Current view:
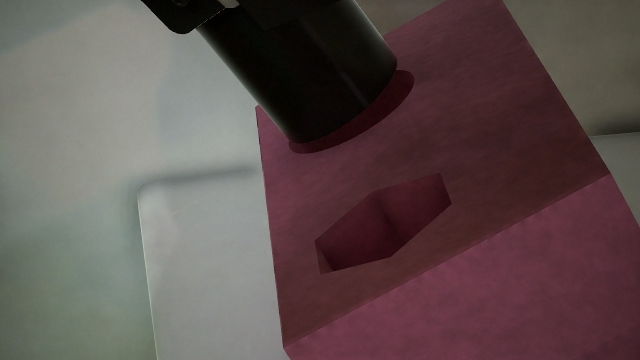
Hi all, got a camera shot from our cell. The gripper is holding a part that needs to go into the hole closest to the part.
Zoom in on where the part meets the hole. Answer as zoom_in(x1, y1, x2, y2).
zoom_in(270, 0, 490, 220)
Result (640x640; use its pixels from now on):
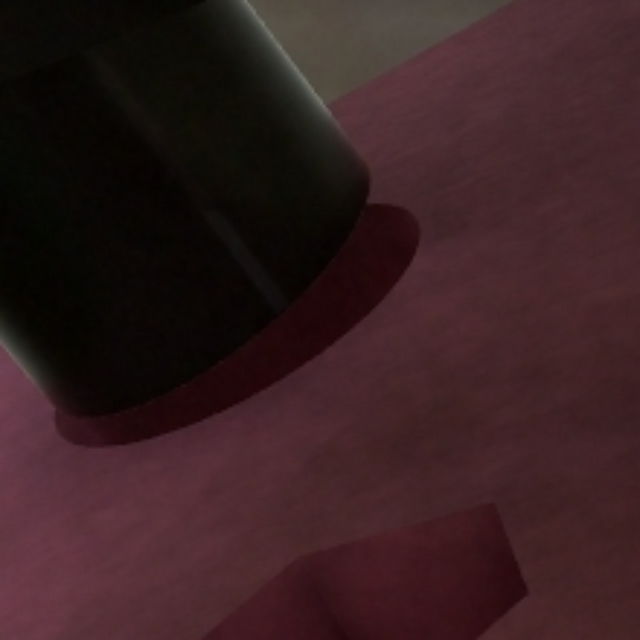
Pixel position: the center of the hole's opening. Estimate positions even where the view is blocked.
(235, 323)
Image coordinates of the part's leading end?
(209, 284)
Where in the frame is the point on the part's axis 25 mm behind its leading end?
(53, 86)
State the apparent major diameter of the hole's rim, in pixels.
416 px
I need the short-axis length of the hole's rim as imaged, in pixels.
137 px
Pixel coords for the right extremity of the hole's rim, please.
(415, 217)
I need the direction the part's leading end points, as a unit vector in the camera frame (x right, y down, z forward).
[0.59, 0.72, 0.37]
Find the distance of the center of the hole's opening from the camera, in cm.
48.4 cm
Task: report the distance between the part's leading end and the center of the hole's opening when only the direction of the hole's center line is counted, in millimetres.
4.6 mm
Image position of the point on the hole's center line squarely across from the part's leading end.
(212, 284)
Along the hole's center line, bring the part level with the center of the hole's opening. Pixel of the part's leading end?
(232, 323)
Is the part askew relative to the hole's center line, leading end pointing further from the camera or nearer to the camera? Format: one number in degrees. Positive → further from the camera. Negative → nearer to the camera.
2
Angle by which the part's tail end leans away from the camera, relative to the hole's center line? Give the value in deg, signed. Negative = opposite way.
-2
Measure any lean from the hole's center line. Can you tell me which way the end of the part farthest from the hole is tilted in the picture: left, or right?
Left
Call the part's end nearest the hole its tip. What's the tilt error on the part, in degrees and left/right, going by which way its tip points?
7° right
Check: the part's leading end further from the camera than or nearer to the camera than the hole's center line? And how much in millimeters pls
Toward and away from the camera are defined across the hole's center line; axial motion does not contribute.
further, 0.5 mm
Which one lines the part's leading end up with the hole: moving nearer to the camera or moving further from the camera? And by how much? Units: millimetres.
nearer, 0.5 mm
